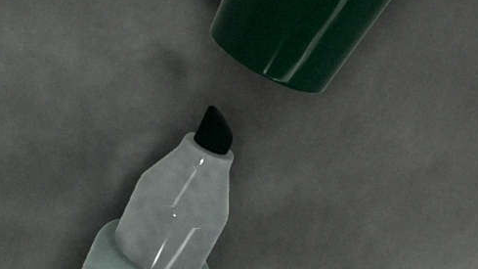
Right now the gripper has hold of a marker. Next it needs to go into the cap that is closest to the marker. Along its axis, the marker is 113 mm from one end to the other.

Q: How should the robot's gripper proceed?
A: Swing the marker's back end 2 degrees left and 4 degrees to the far side, pivoting on its leading end. Shift the marker 2 mm right. Then slide it straight in.
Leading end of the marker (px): [219, 109]
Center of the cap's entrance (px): [266, 59]
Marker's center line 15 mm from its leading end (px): [170, 207]
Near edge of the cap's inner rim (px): [259, 72]
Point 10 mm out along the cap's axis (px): [227, 129]
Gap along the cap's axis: 8 mm
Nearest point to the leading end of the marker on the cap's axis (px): [235, 115]
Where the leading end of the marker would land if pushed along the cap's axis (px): [250, 53]
